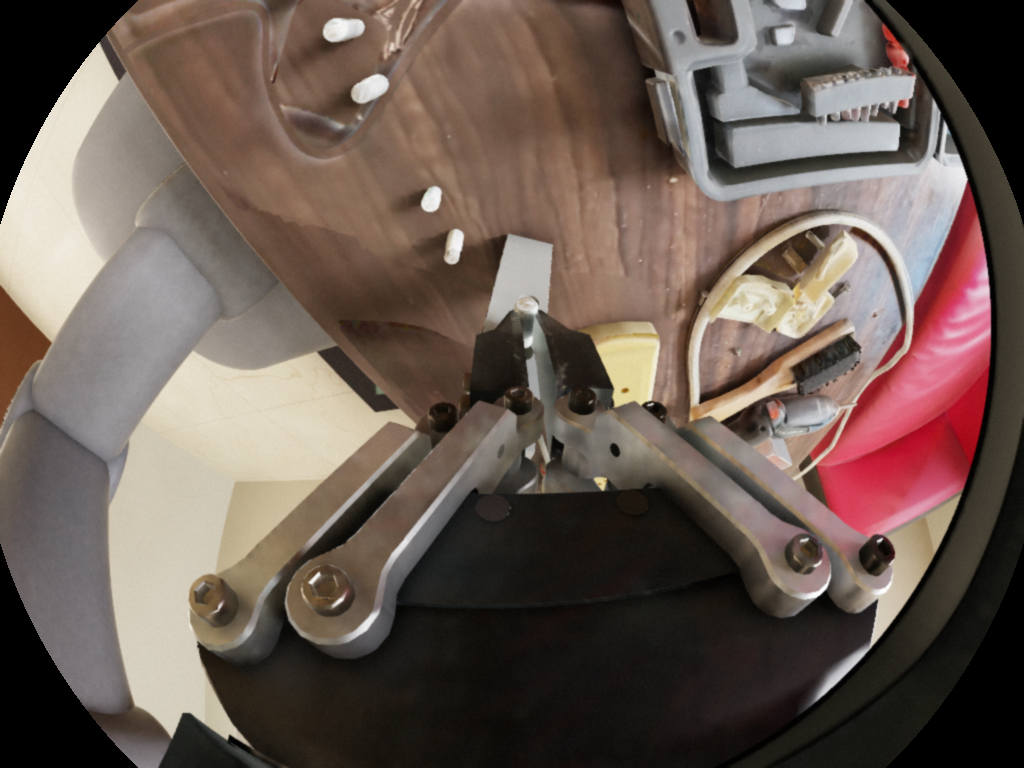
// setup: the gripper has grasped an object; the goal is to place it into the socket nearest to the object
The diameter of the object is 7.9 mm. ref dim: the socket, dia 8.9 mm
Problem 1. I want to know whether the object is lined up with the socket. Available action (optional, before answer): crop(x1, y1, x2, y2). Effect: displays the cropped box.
crop(470, 290, 570, 390)
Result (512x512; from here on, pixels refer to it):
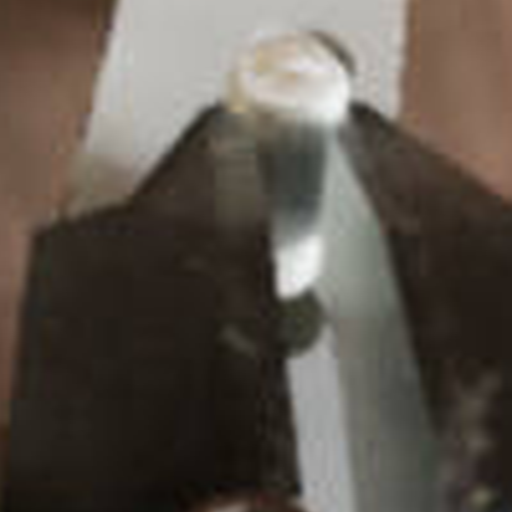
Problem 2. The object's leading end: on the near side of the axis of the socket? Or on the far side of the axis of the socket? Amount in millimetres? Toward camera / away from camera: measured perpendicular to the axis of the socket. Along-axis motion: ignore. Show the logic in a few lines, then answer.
Leading end at (272, 268), socket at (265, 310)
Gap along the axis ≈ 0.5 mm
Pushed straight in, it lands at (270, 273)
Its miss has a component of 36.6 px to the far side
Scale that way ≈ 9.99 px/mm
Offset = 36.6 / 9.99 = 3.7 mm
Answer: 3.7 mm to the far side
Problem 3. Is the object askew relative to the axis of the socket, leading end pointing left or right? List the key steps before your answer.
Leading end at (272, 268)
10 mm back along its center line: (280, 172)
If it were straight, that would be at (303, 173)
The difference has a component of 22.4 px left
At about 14.47 px/mm, that's 22.4 / 14.47 = 1.5 mm
Its tail end leans asin(1.5 / 10) = 9° that way, so its leading end points right
Answer: right
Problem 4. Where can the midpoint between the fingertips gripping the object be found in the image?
(276, 129)
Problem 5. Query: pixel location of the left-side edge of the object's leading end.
(227, 258)
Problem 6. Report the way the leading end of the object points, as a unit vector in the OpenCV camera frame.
[-0.04, 0.58, 0.81]
